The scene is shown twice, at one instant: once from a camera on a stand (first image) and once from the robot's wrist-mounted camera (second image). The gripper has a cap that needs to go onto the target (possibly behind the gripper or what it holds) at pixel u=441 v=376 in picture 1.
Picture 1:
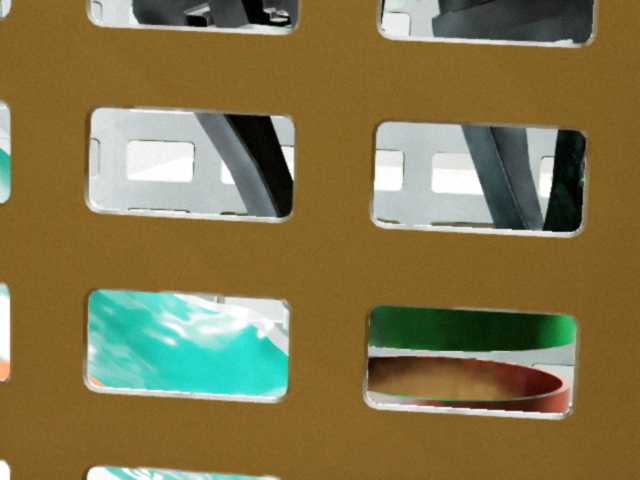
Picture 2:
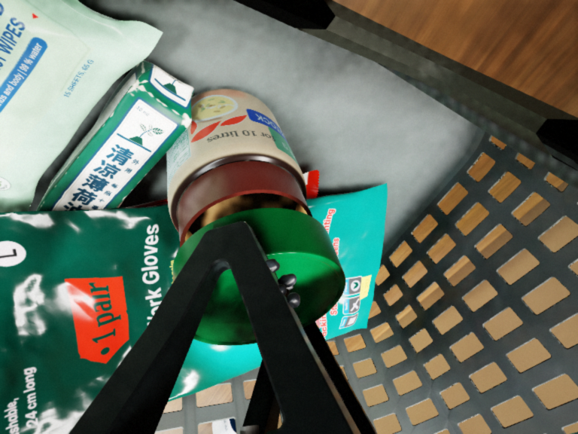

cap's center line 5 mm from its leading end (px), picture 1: [430, 309]
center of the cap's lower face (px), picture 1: [429, 331]
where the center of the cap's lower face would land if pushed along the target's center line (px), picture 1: [427, 376]

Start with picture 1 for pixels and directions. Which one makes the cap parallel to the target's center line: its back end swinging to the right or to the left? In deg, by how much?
0°

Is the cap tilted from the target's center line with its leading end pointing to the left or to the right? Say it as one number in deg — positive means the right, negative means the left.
0
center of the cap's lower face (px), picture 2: [255, 264]
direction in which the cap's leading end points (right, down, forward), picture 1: [-0.03, 1.00, 0.08]
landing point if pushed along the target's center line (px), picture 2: [251, 245]
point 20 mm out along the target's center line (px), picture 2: [259, 278]

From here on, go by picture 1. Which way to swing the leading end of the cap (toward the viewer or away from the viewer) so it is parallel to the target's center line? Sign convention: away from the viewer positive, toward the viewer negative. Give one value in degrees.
+1

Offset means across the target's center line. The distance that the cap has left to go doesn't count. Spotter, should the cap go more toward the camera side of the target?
No

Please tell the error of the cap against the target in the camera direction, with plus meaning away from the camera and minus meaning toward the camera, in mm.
-1 mm
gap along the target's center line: 11 mm

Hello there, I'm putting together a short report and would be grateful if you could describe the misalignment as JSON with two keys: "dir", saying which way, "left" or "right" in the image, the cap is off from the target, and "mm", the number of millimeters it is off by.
{"dir": "left", "mm": 3}

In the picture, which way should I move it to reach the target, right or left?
right
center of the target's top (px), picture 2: [250, 240]

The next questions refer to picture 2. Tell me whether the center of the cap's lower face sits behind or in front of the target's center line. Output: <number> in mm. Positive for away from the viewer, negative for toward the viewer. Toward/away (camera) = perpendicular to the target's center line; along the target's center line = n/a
+3

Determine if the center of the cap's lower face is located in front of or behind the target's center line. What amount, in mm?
3 mm behind
